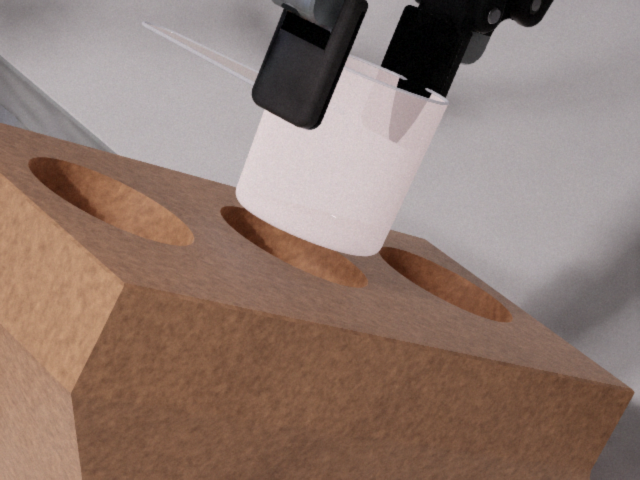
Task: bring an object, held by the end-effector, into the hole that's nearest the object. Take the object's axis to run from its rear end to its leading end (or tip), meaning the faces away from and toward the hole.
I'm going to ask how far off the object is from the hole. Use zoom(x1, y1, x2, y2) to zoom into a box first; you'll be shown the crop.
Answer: zoom(90, 0, 470, 380)
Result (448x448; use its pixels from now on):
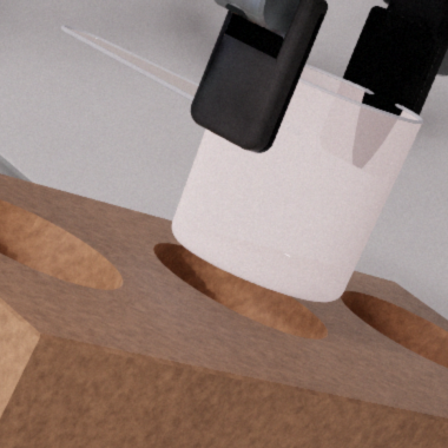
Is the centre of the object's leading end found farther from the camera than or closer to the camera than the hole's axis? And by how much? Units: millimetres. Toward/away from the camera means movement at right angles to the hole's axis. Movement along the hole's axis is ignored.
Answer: Farther, 0.3 mm
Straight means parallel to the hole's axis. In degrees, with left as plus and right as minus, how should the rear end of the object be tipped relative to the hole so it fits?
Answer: -5°
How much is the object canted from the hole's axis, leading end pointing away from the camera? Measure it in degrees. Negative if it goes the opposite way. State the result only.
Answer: -2
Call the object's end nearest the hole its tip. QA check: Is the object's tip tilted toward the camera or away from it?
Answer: The tip is tilted 2° toward the camera.
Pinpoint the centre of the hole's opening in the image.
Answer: [241, 290]
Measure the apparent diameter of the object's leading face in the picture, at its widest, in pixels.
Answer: 179 px
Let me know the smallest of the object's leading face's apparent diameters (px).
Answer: 30 px
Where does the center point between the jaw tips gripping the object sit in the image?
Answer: [287, 158]
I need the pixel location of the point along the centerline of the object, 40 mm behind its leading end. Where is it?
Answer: [317, 113]
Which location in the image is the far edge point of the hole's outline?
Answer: [250, 272]
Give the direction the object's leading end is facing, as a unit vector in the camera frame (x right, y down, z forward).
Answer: [-0.38, 0.91, 0.17]
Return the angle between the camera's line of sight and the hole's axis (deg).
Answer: 78°
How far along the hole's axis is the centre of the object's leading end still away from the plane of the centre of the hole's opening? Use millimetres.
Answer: 6.1 mm
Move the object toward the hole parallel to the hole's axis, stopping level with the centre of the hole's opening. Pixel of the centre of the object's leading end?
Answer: [241, 290]
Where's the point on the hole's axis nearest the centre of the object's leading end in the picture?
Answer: [252, 268]
